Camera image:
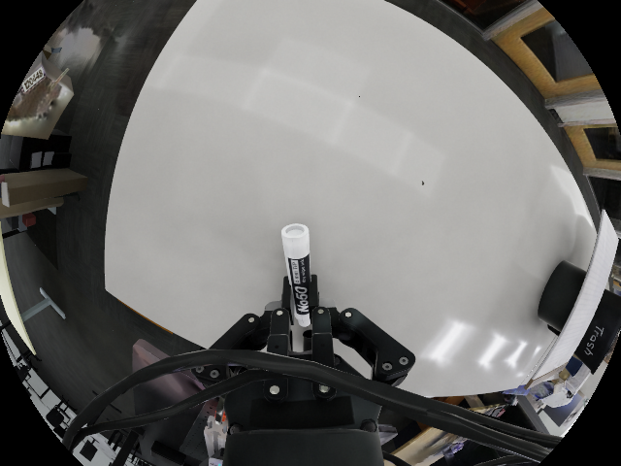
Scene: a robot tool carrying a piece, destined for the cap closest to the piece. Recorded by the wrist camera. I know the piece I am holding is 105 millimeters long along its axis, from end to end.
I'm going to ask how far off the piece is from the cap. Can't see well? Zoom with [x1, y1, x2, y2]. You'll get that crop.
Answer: [260, 270, 360, 370]
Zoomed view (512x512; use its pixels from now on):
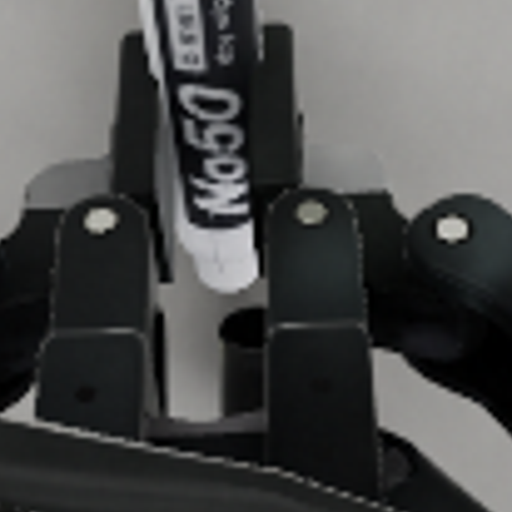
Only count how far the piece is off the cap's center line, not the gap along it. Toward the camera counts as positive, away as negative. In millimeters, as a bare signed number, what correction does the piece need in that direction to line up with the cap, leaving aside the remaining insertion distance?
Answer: -3.1
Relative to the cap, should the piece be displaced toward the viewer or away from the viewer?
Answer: Away from the viewer
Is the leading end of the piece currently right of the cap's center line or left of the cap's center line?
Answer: Left
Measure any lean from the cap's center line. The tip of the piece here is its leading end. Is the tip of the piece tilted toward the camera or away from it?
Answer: away
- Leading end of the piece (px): (228, 265)
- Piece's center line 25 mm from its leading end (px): (219, 186)
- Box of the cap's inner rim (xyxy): [224, 308, 289, 348]
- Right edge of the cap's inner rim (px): (289, 324)
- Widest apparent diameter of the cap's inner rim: 66 px
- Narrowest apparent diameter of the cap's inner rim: 40 px
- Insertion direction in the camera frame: [0.07, 0.97, 0.23]
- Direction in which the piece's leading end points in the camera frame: [0.05, 0.84, 0.54]
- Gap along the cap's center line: 18.7 mm
